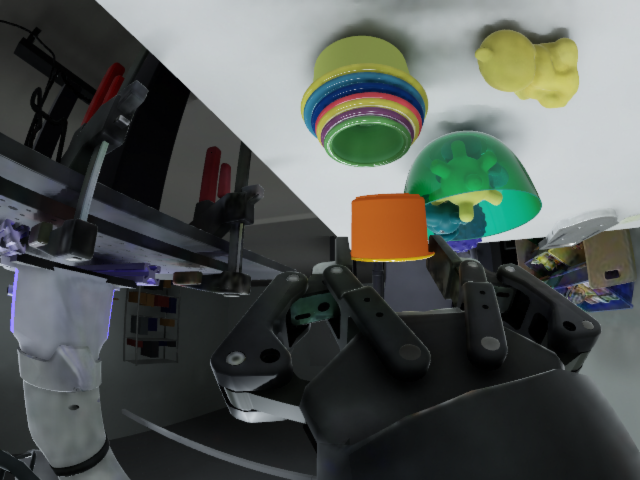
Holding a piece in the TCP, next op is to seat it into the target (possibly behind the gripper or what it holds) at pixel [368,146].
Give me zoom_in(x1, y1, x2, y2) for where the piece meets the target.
zoom_in(290, 80, 500, 290)
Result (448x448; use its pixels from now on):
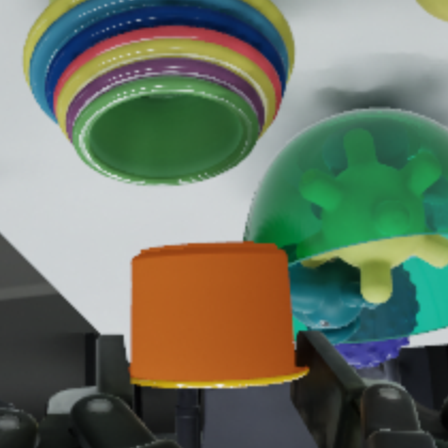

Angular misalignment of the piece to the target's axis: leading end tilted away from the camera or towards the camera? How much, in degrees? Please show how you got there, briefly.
If it were straight, the piece would be seen about 66° from end-on
It's seen about 85° from end-on
Its back end leans 85 - 66 = 19° away from the camera, so its leading end points towards the camera
Answer: 19° towards

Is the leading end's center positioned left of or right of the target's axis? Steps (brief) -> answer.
Leading end at (208, 248), target at (166, 142)
Gap along the axis ≈ 35.1 mm
Pushed straight in, it lands at (198, 139)
Its miss has a component of 31.6 px right
Scale that way ≈ 3.42 px/mm
Offset = 31.6 / 3.42 = 9.2 mm
Answer: Right

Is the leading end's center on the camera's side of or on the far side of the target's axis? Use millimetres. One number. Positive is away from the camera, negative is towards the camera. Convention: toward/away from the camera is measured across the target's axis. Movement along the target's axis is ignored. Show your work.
Leading end at (208, 248), target at (166, 142)
Gap along the axis ≈ 35.1 mm
Pushed straight in, it lands at (198, 139)
Its miss has a component of 0.9 px towards the camera
Scale that way ≈ 1.88 px/mm
Offset = 0.9 / 1.88 = 0.5 mm
Answer: -0.5
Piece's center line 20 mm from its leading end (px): (211, 323)
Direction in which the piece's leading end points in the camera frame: [-0.04, -1.00, -0.06]
